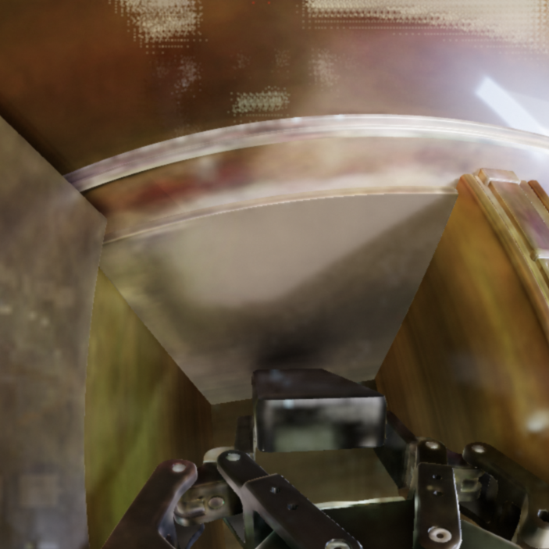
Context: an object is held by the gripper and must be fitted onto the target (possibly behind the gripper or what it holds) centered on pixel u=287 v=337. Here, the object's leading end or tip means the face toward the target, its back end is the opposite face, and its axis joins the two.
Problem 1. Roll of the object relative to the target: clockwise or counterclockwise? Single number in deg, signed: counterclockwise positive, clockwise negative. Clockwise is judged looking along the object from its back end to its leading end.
-6.8
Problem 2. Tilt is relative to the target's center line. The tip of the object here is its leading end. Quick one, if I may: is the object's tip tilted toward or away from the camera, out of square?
Toward
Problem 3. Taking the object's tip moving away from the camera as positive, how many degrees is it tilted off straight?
-26.9°
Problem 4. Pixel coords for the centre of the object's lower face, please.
[301, 377]
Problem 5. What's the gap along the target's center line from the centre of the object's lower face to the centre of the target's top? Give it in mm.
35.1 mm
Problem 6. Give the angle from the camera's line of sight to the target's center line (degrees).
62.7 deg
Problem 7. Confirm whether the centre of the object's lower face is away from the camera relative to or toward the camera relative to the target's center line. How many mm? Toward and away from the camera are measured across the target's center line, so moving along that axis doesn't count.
Toward, 13.6 mm
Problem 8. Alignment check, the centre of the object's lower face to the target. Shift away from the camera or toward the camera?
Away
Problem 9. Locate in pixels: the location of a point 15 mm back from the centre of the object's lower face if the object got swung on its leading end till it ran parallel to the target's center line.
[305, 401]
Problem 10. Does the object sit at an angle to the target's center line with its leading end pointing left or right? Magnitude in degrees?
Right, 9.2 deg
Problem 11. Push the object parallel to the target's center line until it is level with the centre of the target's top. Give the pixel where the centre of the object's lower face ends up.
[292, 326]
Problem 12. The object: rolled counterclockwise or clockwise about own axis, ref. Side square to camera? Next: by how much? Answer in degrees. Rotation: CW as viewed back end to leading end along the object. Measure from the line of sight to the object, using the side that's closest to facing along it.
Clockwise, 8.6 deg
